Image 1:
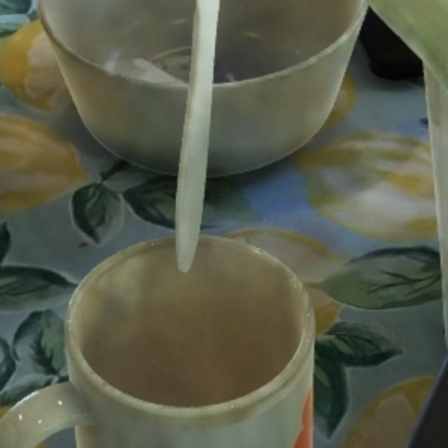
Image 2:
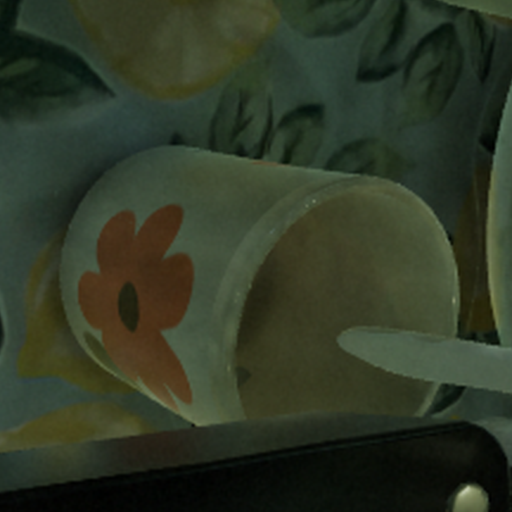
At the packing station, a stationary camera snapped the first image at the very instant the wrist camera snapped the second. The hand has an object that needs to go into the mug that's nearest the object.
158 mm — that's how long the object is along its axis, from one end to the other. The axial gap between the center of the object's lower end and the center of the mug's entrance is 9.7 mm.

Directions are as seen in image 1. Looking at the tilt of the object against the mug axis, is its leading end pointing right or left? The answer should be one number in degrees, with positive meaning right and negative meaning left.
-7.0
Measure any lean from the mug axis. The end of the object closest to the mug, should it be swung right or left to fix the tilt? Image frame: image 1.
It should be swung right.
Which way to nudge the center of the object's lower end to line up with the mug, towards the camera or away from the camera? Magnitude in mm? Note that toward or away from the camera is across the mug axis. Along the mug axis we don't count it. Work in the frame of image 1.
towards, 12.9 mm
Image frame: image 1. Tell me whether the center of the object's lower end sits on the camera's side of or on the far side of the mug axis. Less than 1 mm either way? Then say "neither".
far side
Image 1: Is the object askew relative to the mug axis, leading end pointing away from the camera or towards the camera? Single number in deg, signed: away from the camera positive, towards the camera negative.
-16.7
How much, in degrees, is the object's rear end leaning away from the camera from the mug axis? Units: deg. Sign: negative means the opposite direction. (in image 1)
16.7
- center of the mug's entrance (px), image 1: (189, 320)
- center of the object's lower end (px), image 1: (184, 272)
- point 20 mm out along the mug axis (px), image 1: (187, 276)
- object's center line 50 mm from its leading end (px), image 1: (197, 134)
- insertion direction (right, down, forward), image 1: [0.01, 0.81, 0.59]
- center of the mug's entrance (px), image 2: (353, 335)
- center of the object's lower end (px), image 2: (340, 341)
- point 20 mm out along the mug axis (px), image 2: (405, 353)
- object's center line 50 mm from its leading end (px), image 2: (448, 359)
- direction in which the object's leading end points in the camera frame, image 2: [-0.37, -0.07, 0.93]
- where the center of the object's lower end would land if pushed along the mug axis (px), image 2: (316, 332)
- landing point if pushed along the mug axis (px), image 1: (185, 293)
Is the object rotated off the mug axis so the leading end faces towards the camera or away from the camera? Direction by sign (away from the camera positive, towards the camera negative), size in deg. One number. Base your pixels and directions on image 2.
17.4
